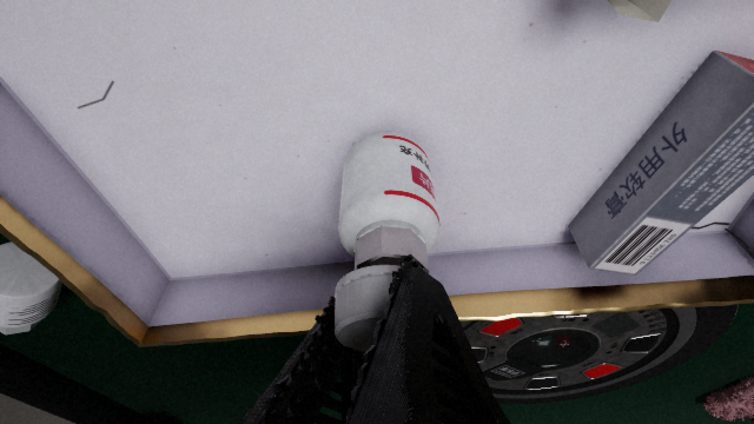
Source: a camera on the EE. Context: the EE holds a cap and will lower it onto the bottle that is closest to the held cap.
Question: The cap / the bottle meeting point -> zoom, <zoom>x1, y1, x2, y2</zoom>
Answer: <zoom>320, 190, 500, 370</zoom>
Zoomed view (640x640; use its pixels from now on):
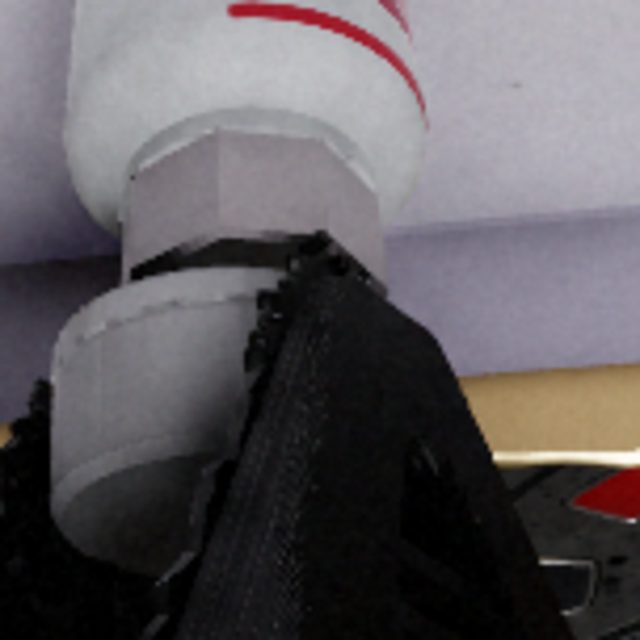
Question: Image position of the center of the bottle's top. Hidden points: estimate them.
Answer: (252, 311)
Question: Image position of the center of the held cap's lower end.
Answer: (223, 353)
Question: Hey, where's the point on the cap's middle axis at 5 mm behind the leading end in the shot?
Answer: (225, 405)
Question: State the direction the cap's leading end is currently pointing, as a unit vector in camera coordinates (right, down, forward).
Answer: [-0.02, -0.77, 0.64]
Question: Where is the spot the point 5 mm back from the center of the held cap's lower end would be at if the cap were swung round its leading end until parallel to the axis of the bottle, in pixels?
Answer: (225, 402)
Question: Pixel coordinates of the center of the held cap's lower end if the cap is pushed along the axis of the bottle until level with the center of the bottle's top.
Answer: (223, 323)
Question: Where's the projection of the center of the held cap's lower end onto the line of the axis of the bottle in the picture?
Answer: (253, 341)
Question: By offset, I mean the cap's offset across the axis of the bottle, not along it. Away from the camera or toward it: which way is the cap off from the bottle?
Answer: away
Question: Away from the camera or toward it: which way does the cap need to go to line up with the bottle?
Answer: toward
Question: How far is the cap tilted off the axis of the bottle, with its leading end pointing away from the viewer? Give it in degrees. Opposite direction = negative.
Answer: -6
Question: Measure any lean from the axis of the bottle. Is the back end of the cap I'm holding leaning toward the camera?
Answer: No.
